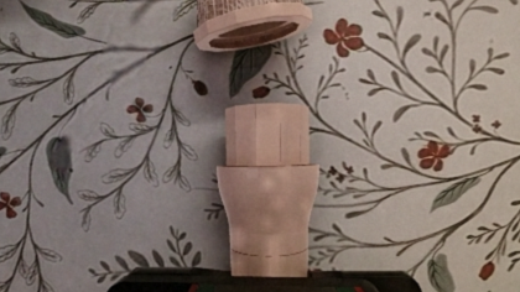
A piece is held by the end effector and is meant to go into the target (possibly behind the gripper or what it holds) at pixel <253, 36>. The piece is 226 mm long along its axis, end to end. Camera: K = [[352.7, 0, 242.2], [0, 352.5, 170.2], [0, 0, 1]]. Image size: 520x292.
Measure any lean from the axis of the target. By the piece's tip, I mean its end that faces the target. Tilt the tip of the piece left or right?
Left
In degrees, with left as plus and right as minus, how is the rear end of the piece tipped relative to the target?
+9°
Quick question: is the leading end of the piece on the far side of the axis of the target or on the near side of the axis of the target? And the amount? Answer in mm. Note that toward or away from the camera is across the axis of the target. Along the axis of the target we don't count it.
Unclear from this view: somewhere between 9.0 mm to the near side and 2.0 mm to the far side. A closer look or another angle would help.
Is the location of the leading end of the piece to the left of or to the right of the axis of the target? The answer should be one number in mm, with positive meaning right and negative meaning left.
0.1
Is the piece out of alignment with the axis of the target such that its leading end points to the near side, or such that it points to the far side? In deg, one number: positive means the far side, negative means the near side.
7
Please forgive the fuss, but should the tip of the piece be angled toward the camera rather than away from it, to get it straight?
Yes
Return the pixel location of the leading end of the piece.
(266, 109)
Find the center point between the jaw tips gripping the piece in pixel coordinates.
(269, 287)
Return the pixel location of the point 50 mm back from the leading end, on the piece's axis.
(268, 220)
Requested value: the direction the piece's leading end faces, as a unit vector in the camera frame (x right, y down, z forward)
[-0.02, -1.00, -0.04]
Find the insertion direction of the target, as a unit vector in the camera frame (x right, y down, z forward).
[-0.18, -0.97, -0.14]
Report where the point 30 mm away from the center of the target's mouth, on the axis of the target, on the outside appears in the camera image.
(265, 105)
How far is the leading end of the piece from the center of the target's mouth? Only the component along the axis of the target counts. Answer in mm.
31.9 mm
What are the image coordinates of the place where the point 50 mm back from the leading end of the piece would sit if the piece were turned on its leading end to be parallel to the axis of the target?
(285, 216)
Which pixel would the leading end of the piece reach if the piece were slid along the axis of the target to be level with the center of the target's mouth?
(253, 35)
